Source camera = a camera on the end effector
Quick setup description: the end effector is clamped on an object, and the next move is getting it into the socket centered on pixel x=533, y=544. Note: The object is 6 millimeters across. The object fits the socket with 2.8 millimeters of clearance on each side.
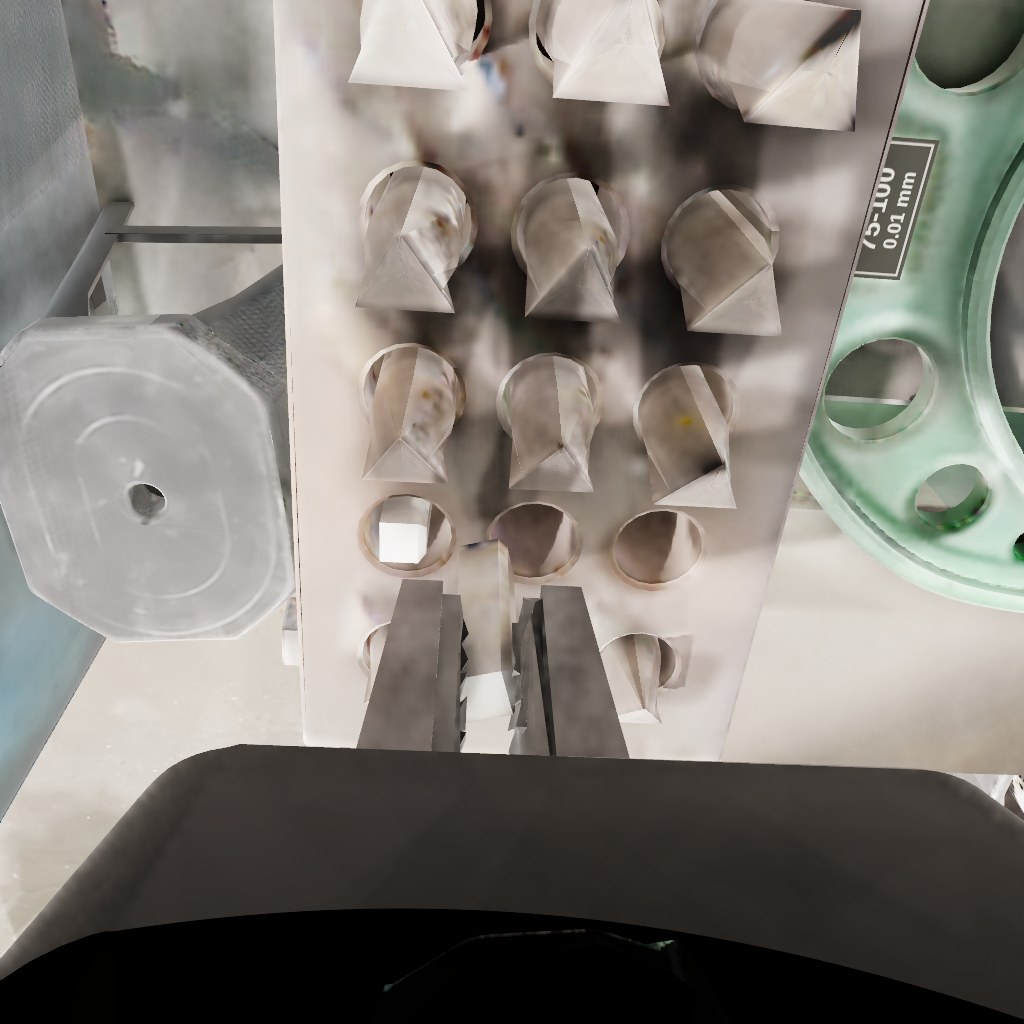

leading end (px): (487, 560)
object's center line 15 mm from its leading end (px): (488, 629)
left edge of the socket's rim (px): (488, 545)
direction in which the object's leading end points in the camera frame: [-0.02, -0.49, 0.87]
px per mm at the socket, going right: 7.5
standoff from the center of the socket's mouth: 3.9 mm
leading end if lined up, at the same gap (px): (534, 560)
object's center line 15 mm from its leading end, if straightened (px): (486, 632)
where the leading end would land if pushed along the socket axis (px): (488, 544)
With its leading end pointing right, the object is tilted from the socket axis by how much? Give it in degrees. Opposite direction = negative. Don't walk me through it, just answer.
-0.6
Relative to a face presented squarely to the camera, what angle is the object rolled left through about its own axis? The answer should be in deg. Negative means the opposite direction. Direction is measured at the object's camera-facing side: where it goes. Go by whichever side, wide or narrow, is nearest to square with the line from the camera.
12.5
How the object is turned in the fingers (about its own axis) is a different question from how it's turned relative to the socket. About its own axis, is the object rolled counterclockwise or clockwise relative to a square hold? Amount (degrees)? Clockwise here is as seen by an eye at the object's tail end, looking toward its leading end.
15.9° counterclockwise
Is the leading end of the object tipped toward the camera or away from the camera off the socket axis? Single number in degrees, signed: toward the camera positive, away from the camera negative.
-1.3
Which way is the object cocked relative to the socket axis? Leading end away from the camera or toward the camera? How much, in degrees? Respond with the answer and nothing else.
1.3° away
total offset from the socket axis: 6.1 mm
